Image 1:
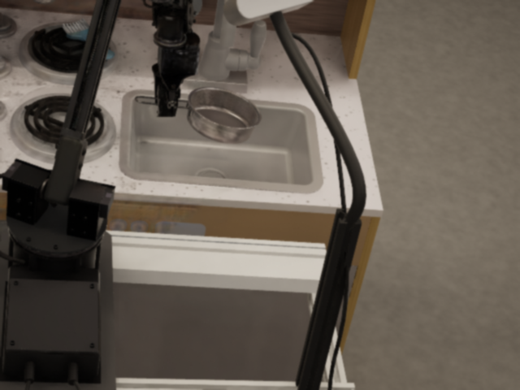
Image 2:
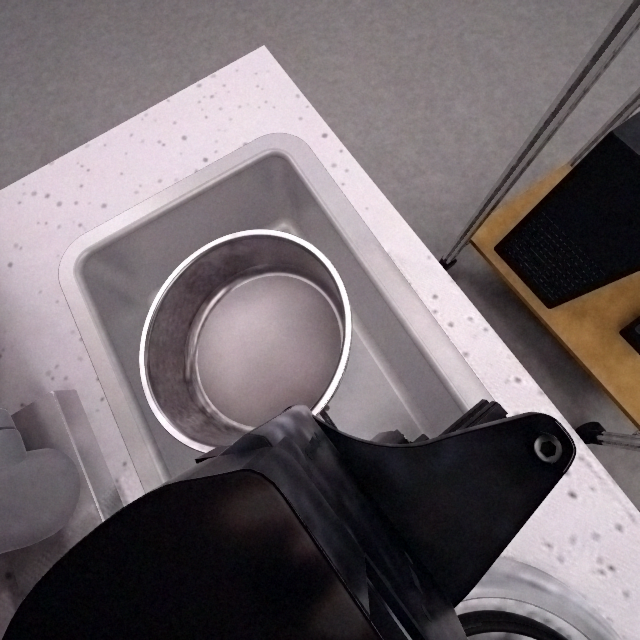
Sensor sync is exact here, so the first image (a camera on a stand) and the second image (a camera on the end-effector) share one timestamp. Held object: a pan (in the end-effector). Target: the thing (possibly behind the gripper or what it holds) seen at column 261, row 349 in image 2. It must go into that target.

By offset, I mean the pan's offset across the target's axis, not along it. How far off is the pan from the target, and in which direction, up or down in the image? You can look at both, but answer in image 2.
2.2 mm down
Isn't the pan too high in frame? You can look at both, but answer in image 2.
No
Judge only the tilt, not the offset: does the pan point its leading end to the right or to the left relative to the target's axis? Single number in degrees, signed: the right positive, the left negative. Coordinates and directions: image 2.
11.2
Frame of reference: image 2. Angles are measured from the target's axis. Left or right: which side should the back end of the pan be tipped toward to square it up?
Right
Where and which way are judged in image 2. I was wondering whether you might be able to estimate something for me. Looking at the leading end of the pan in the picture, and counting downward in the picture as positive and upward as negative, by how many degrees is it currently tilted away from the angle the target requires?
+3.9°
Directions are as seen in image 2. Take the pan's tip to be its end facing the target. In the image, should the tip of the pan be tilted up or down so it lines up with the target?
up
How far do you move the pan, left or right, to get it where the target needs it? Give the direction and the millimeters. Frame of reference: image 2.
8.7 mm left
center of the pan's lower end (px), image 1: (218, 126)
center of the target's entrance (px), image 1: (220, 138)
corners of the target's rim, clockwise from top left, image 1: (131, 94), (305, 109), (314, 185), (128, 170)
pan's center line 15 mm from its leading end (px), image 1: (221, 116)
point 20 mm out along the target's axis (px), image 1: (222, 126)
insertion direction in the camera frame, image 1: [-0.15, 0.75, 0.65]
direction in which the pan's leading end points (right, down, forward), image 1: [-0.29, 0.81, 0.51]
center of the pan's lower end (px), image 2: (265, 346)
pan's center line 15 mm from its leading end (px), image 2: (252, 339)
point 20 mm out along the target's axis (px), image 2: (251, 344)
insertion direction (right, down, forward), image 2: [0.07, 0.24, 0.97]
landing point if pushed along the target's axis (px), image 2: (275, 353)
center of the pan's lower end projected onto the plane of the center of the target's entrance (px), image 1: (216, 141)
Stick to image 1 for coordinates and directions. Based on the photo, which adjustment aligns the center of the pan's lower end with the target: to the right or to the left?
right
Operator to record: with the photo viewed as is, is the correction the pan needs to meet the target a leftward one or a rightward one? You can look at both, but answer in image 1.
Rightward
